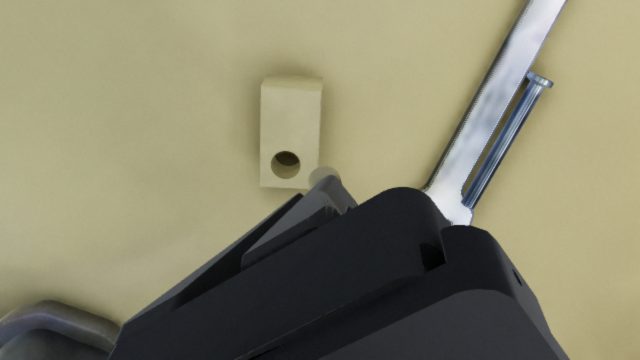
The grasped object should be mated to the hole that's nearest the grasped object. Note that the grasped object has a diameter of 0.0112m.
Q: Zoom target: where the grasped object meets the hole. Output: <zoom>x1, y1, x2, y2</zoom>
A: <zoom>210, 90, 410, 290</zoom>
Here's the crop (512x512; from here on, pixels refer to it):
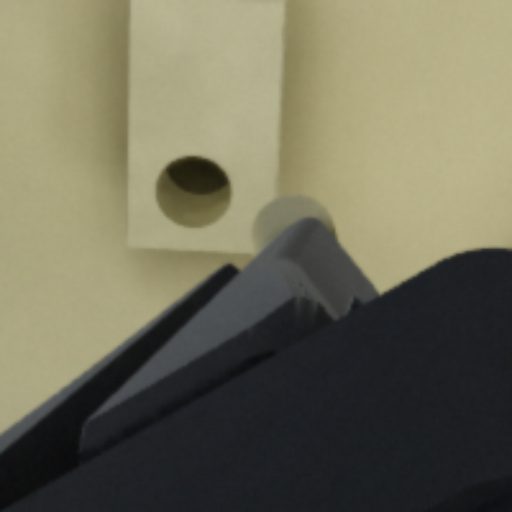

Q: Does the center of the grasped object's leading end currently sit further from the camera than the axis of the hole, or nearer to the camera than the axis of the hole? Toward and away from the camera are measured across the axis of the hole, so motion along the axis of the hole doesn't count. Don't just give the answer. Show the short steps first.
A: Leading end at (292,231), hole at (193,192)
Gap along the axis ≈ 28.8 mm
Pushed straight in, it lands at (295,161)
Its miss has a component of 44.6 px nearer to the camera
Scale that way ≈ 6.13 px/mm
Offset = 44.6 / 6.13 = 7.3 mm
=> nearer

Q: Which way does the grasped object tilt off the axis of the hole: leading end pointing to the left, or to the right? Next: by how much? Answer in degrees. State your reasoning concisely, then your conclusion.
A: Leading end at (292,231)
10 mm back along its center line: (299,265)
If it were straight, that would be at (291,260)
The difference has a component of 8.3 px to the right
At about 7.77 px/mm, that's 8.3 / 7.77 = 1.1 mm
Its rear end leans asin(1.1 / 10) = 6° that way, so its leading end points to the left
=> left, 6 degrees
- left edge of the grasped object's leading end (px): (251,227)
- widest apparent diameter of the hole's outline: 77 px
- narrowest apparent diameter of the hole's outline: 71 px
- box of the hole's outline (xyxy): [155, 156, 231, 227]
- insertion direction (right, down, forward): [0.02, -0.37, 0.93]
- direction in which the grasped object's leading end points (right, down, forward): [-0.08, -0.44, 0.89]
